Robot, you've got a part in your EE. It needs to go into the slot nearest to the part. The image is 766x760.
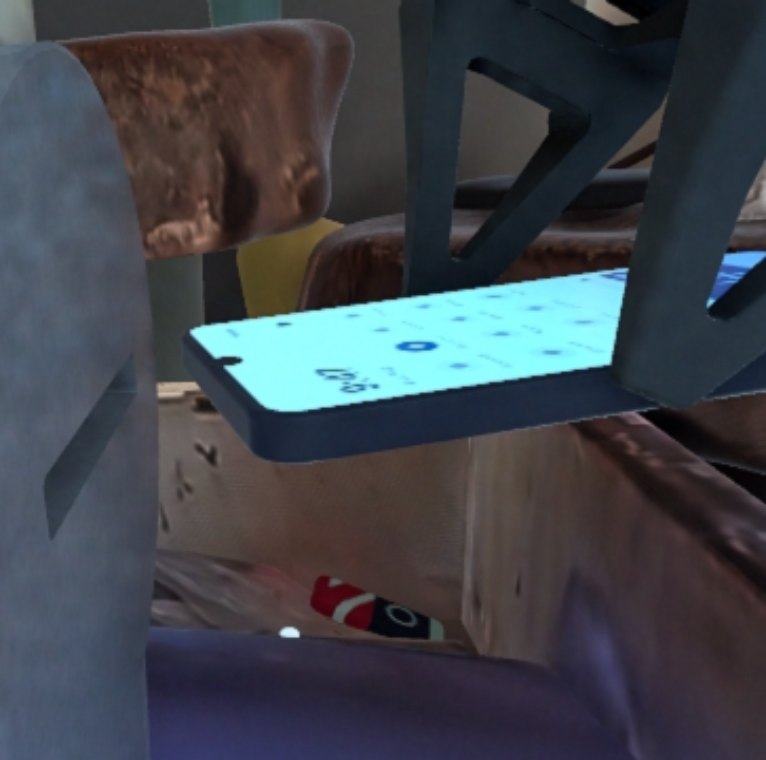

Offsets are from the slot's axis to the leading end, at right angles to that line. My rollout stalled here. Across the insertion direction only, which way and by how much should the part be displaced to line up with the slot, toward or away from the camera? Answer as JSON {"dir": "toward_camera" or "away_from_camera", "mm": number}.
{"dir": "toward_camera", "mm": 14.3}

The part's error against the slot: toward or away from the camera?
Away

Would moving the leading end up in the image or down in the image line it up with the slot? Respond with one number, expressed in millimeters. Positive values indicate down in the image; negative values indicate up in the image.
7.2

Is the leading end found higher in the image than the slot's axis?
yes

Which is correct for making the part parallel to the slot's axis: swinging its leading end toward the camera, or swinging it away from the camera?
away

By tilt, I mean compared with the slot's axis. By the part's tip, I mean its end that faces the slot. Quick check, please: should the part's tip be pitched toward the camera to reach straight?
No

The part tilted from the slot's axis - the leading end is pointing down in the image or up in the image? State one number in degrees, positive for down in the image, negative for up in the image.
7

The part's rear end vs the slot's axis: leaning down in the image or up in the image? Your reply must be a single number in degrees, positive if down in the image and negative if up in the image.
-7
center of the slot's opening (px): [100, 425]
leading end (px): [209, 385]
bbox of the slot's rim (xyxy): [42, 350, 137, 543]
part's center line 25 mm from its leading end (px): [329, 367]
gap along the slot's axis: 18.9 mm
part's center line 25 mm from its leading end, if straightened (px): [338, 381]
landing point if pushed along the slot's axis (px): [116, 388]
